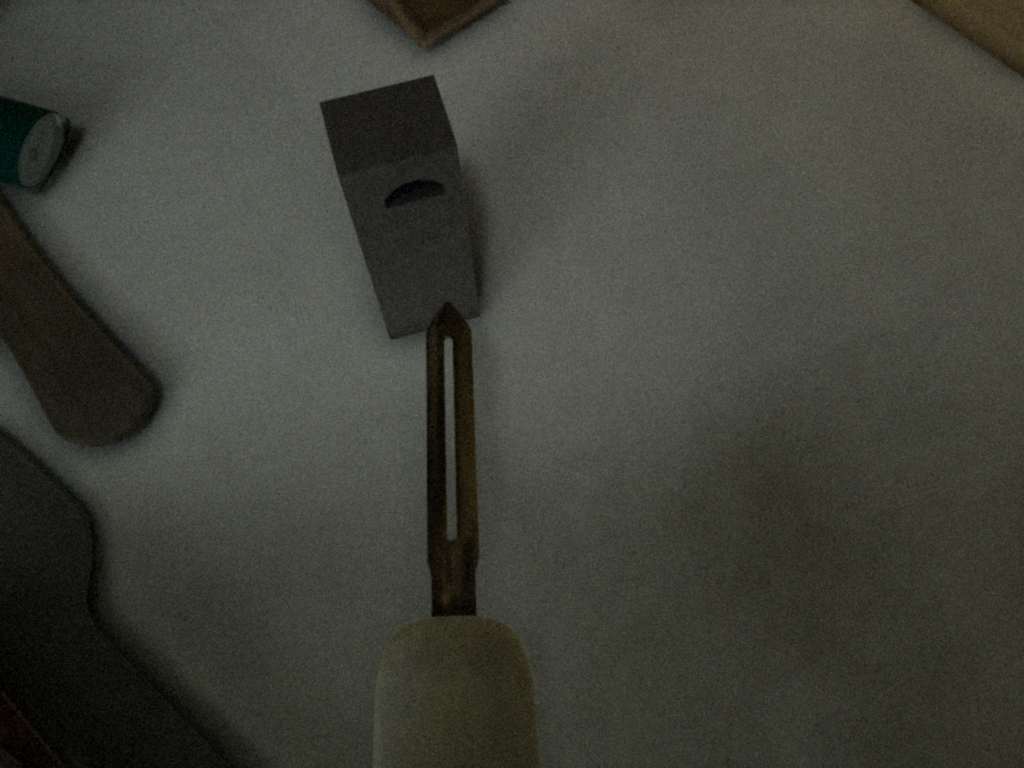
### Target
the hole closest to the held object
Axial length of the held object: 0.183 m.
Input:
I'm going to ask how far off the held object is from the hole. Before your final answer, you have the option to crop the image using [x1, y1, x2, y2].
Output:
[230, 140, 620, 530]
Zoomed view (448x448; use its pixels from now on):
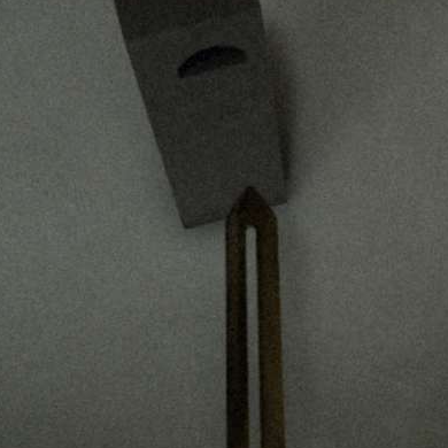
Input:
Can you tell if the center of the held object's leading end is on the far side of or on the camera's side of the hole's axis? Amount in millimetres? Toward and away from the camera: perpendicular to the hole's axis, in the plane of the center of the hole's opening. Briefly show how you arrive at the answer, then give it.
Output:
Leading end at (250, 186), hole at (211, 59)
Gap along the axis ≈ 31.3 mm
Pushed straight in, it lands at (212, 59)
Its miss has a component of 0.7 px away from the camera
Scale that way ≈ 3.13 px/mm
Offset = 0.7 / 3.13 = 0.2 mm
=> 0.2 mm to the far side
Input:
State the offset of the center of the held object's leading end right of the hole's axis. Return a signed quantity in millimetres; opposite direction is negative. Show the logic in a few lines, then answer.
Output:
Leading end at (250, 186), hole at (211, 59)
Gap along the axis ≈ 31.3 mm
Pushed straight in, it lands at (212, 59)
Its miss has a component of 0.8 px right
Scale that way ≈ 4.93 px/mm
Offset = 0.8 / 4.93 = 0.2 mm
=> 0.2
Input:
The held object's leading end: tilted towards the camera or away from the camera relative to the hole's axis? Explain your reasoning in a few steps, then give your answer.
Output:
If it were straight, the held object would be seen about 59° from end-on
It's seen about 57° from end-on
Its rear end leans 59 - 57 = 2° towards the camera, so its leading end points away from the camera
=> away
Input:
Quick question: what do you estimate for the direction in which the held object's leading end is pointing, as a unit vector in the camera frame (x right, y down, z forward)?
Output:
[-0.05, -0.89, 0.46]
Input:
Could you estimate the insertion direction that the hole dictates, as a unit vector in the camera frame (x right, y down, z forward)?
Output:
[-0.28, -0.86, 0.43]
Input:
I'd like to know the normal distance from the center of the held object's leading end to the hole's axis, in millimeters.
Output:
0.3
